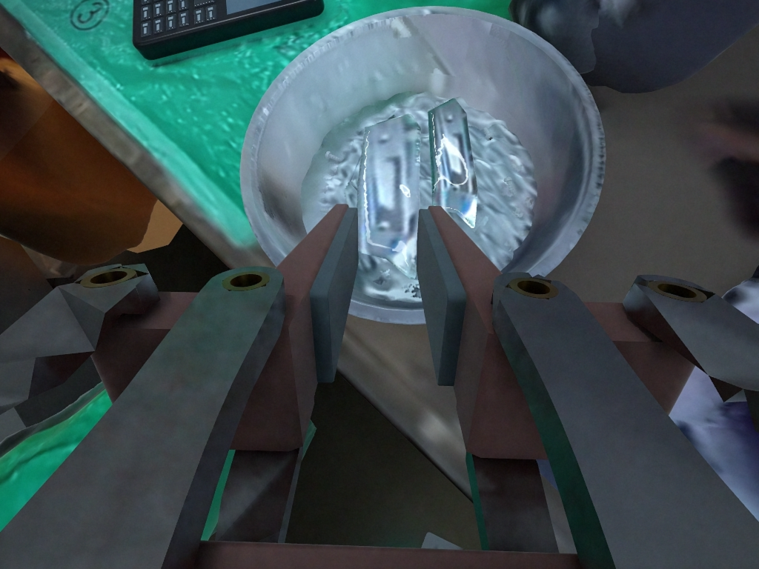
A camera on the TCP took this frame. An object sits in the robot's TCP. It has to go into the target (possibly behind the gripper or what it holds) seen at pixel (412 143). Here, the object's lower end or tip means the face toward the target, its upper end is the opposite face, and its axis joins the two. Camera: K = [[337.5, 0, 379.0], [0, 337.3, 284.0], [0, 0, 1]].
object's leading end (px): (389, 190)
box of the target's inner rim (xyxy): [250, 14, 591, 310]
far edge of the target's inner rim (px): (400, 16)
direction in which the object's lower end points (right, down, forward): [-0.01, 0.22, 0.98]
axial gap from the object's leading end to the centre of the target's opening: 11 mm
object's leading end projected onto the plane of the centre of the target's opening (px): (391, 205)

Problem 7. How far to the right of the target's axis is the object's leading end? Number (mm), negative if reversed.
-10

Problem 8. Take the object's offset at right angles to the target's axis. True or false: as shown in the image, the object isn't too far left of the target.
False

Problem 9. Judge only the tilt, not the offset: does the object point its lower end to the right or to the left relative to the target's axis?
left

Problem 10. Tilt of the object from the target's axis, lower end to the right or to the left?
left

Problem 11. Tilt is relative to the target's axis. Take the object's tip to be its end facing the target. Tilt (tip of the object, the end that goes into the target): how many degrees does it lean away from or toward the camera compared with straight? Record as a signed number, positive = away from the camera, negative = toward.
3°

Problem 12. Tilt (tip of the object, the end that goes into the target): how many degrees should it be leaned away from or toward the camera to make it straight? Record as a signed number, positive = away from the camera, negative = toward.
-3°

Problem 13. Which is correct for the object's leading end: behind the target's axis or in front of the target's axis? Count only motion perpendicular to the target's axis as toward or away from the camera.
in front
